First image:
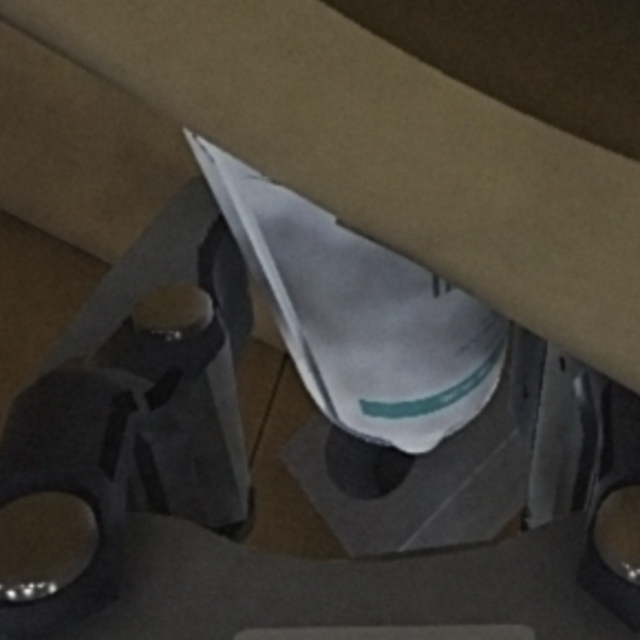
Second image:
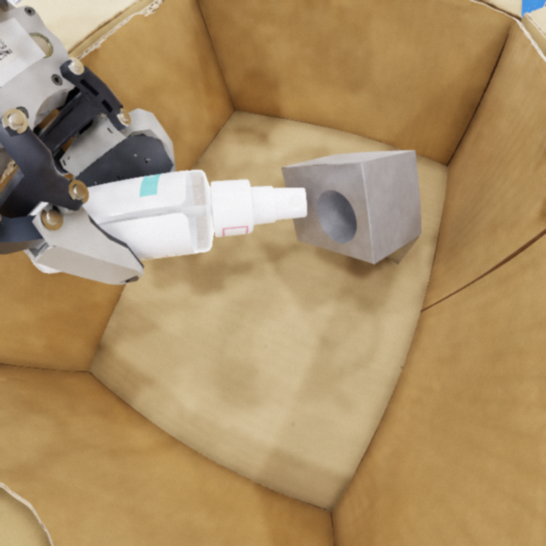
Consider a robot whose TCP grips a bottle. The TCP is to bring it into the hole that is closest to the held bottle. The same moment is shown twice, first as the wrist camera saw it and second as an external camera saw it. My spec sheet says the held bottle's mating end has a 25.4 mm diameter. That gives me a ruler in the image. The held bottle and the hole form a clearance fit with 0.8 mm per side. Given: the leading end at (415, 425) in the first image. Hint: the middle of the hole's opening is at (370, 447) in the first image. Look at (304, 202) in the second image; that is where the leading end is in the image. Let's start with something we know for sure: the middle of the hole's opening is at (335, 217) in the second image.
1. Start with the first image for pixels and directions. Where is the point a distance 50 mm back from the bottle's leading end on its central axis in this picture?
(403, 347)
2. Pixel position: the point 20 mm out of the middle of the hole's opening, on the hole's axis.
(330, 431)
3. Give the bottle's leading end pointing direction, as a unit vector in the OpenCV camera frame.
[0.01, 0.43, 0.90]
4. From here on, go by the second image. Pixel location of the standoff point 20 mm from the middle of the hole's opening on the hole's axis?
(303, 230)
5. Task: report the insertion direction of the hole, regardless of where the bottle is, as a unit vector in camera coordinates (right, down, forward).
[0.83, -0.40, 0.39]
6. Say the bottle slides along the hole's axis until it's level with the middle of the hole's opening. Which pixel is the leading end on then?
(314, 199)
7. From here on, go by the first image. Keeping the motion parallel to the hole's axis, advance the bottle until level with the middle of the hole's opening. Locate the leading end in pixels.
(426, 430)
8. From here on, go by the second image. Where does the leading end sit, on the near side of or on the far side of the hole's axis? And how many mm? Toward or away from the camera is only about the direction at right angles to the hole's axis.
Far side, 10.7 mm
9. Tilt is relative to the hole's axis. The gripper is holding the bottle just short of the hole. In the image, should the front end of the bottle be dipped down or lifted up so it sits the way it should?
up
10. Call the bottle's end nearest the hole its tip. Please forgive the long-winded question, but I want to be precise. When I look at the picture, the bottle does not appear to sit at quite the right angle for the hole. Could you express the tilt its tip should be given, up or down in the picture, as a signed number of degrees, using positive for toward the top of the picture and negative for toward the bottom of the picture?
+17°
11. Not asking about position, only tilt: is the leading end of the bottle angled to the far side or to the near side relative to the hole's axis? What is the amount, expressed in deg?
Near side, 16 deg
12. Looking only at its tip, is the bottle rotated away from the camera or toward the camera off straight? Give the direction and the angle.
Toward the camera, 16°
